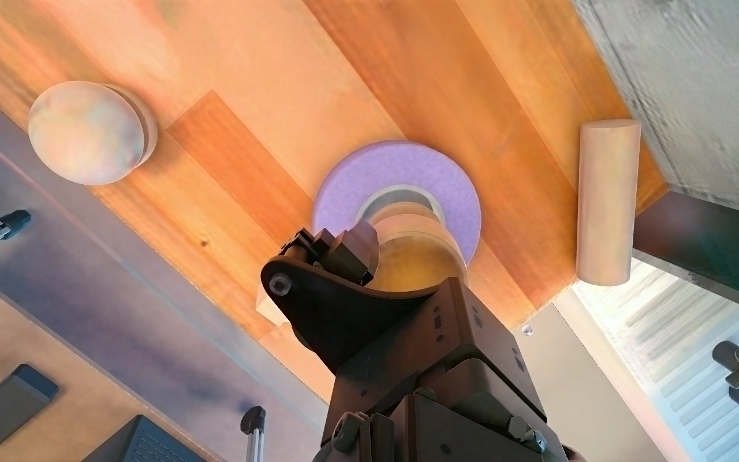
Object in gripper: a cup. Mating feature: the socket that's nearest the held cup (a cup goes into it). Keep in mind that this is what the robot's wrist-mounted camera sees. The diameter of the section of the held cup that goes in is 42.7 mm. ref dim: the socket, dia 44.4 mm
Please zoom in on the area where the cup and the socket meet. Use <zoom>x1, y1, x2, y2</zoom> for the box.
<zoom>310, 140, 490, 320</zoom>
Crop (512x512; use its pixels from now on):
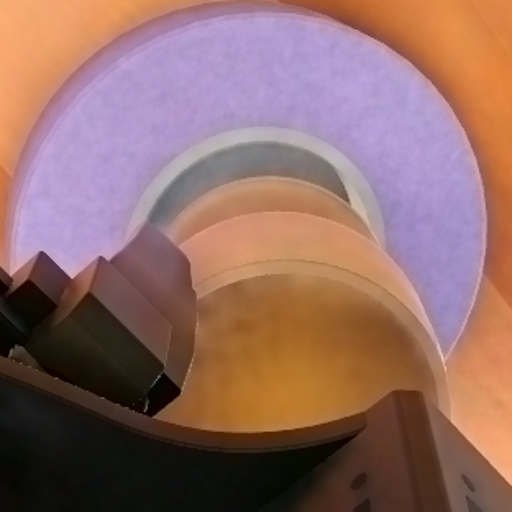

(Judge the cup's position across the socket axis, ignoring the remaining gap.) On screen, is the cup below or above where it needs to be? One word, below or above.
below

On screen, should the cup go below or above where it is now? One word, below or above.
above

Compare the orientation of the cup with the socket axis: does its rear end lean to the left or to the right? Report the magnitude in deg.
11.6° left

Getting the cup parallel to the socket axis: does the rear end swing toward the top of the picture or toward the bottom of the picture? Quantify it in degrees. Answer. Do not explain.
1.3° down

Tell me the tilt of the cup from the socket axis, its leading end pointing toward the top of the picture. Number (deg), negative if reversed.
-1.3

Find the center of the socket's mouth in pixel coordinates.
(255, 258)

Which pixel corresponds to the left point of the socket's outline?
(136, 265)

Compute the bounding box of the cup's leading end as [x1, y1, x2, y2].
[147, 175, 389, 403]

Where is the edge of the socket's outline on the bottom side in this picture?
(253, 370)

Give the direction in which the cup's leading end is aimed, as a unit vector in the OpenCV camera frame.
[0.03, -0.29, 0.96]

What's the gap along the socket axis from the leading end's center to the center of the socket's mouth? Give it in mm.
10.6 mm

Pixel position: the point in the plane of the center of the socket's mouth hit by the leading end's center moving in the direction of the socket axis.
(254, 273)
